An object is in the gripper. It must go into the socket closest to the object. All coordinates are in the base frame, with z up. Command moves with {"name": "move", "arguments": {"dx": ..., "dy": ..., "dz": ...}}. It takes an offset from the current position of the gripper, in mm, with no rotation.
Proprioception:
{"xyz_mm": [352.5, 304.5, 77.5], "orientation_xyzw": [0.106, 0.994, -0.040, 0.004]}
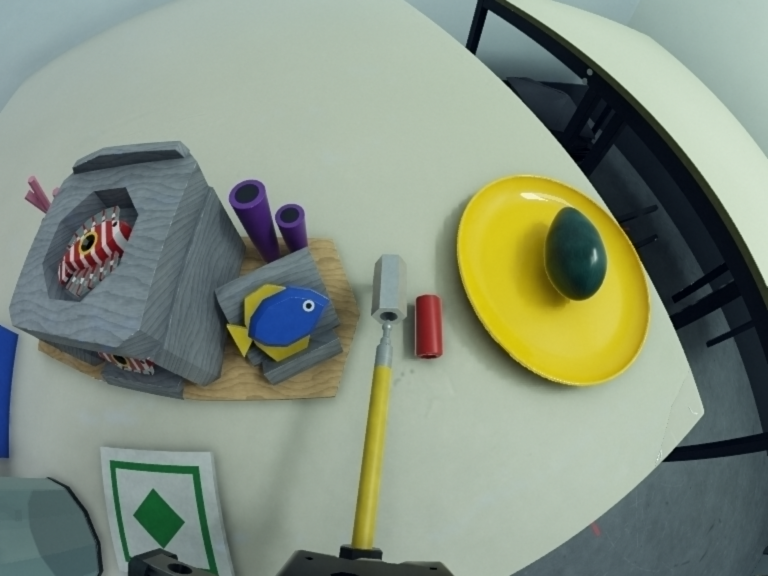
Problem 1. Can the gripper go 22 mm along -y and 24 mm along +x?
{"name": "move", "arguments": {"dx": 24.0, "dy": -22.0, "dz": 0.0}}
